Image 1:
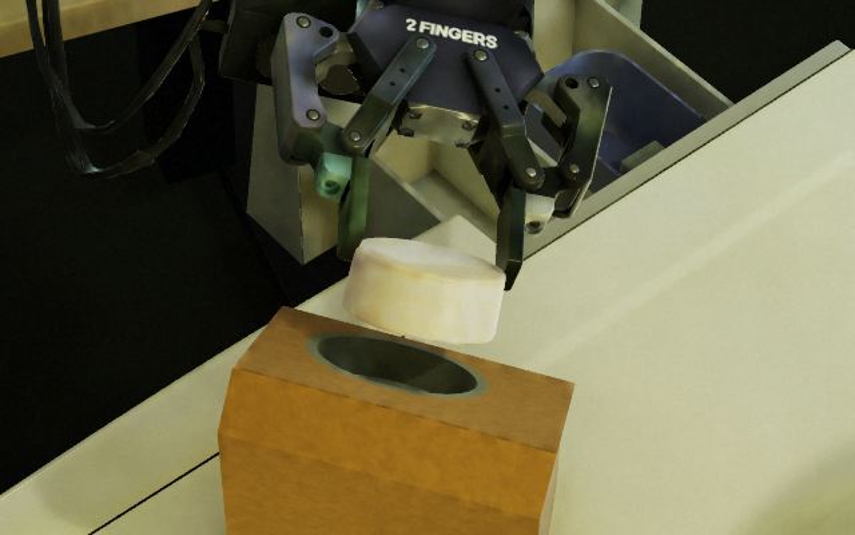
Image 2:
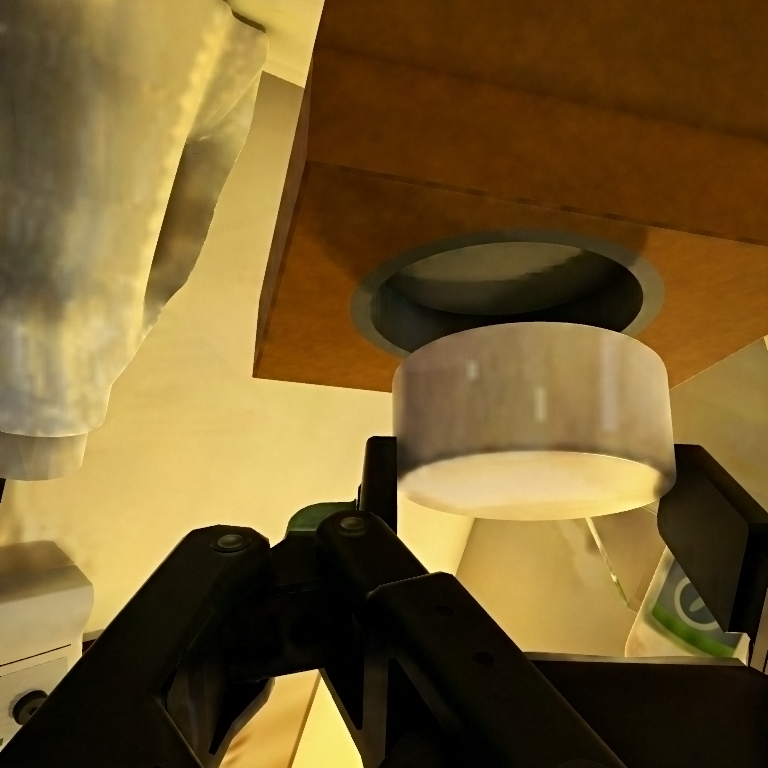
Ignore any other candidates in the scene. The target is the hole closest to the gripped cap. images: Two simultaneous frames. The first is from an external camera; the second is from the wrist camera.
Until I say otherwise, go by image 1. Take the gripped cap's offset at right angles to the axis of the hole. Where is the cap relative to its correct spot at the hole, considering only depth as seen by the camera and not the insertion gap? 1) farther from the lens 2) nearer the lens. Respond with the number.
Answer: 1

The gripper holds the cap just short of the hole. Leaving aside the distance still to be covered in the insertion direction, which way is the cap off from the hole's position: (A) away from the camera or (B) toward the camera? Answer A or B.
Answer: A

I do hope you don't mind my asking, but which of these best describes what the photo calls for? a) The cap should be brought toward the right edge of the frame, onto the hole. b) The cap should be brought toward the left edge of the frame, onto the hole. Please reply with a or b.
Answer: b

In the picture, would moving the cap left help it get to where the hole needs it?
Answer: Yes

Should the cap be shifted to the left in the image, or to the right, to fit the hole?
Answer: It should be shifted to the left.
